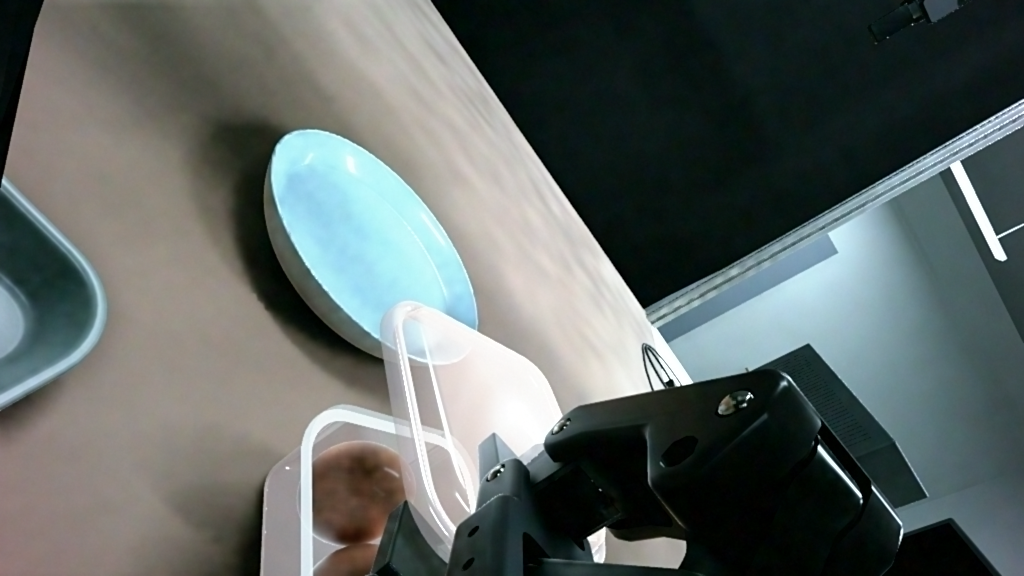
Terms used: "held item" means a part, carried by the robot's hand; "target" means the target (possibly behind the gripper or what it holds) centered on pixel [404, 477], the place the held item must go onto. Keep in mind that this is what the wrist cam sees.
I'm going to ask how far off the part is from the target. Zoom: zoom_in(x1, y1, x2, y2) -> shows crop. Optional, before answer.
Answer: zoom_in(250, 116, 710, 576)
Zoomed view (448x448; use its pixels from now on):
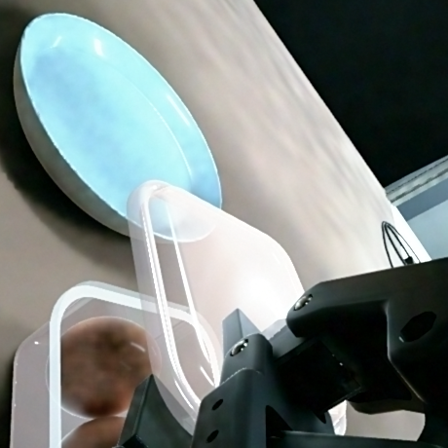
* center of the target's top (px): [150, 351]
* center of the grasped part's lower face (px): [236, 312]
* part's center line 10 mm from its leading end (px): [255, 299]
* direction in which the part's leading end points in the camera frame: [-0.75, 0.59, 0.29]
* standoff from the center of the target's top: 40 mm
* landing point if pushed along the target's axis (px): [162, 351]
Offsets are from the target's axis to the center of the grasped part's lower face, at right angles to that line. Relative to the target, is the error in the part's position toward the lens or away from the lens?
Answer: Away from the lens
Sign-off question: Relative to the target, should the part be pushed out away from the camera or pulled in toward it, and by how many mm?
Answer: In toward the camera, 7 mm
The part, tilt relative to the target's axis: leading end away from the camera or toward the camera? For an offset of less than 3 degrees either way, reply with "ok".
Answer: ok
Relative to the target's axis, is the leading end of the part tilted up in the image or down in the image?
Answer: down
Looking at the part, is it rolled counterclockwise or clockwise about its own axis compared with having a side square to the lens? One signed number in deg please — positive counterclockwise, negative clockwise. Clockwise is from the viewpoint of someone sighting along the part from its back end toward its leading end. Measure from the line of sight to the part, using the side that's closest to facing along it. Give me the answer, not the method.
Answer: -30.2
